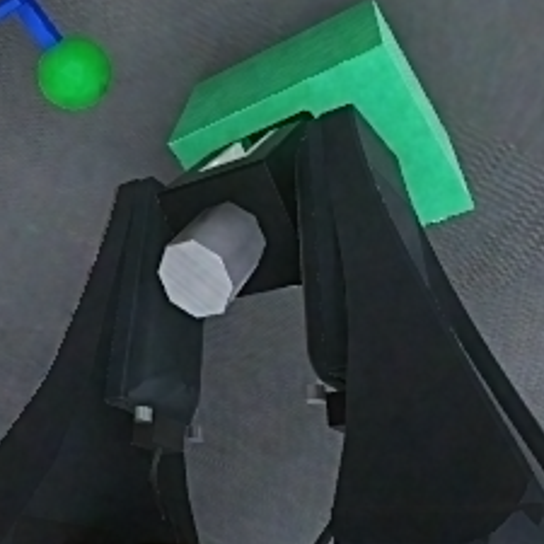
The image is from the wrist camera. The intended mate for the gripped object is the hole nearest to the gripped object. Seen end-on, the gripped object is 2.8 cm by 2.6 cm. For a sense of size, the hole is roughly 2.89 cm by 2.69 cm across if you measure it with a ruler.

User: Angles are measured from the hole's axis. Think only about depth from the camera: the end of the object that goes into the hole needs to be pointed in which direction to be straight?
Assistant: Toward the camera
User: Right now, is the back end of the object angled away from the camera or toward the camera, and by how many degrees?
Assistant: Toward the camera, 10 degrees
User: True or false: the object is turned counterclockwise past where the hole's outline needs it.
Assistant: False
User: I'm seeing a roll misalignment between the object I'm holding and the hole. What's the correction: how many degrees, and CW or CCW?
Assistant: 2° CCW
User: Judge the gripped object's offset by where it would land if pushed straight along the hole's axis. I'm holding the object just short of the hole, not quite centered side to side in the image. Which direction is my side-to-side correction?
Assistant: Rightward.
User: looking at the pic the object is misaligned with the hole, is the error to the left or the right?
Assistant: to the left
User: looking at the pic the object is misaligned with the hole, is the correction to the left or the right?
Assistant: to the right
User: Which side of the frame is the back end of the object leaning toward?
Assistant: Left
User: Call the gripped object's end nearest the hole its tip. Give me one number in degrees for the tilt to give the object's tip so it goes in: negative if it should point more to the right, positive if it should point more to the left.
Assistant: +15°
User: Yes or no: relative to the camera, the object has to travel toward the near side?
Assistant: No
